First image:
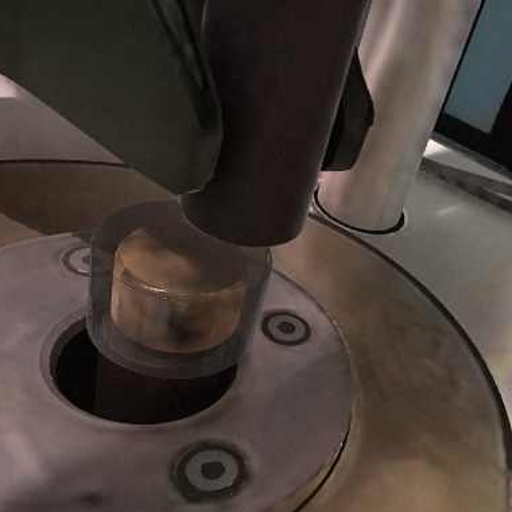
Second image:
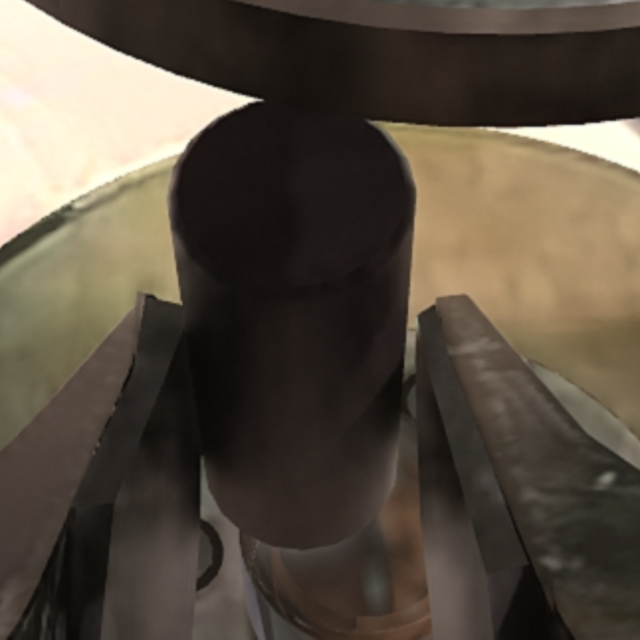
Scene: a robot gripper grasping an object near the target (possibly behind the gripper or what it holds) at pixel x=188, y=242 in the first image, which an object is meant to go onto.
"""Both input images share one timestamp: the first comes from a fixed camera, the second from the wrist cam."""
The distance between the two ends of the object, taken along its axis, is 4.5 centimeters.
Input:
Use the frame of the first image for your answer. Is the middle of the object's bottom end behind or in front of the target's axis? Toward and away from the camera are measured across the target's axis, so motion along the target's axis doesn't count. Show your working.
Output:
The first image: lower end at (243, 213), target at (188, 242)
The second image: lower end at (300, 462), target at (366, 517)
Let g be the gap along the axis, d the offset away from the first image's camera, and s the offset to the right in the first image
s ≈ 6.6 mm
In the first image it looks 5.6 mm out along the axis: 0.8 g + 0.6 d - 0.02 s = 5.6
In the second image it looks 4.7 mm out along the axis: 0.4 g - 0.73 d + 0.55 s = 4.7
Solving: g = 5.9 mm, d = 1.7 mm
Final answer: Behind
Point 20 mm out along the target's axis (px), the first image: (207, 121)
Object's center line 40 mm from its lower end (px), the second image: (292, 226)
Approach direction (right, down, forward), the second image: [0.04, 0.58, 0.82]
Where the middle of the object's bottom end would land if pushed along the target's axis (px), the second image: (301, 488)
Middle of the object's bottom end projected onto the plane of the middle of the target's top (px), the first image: (236, 243)

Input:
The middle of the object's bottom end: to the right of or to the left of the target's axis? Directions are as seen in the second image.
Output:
Left

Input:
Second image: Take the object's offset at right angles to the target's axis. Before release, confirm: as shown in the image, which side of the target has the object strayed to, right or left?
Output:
Left
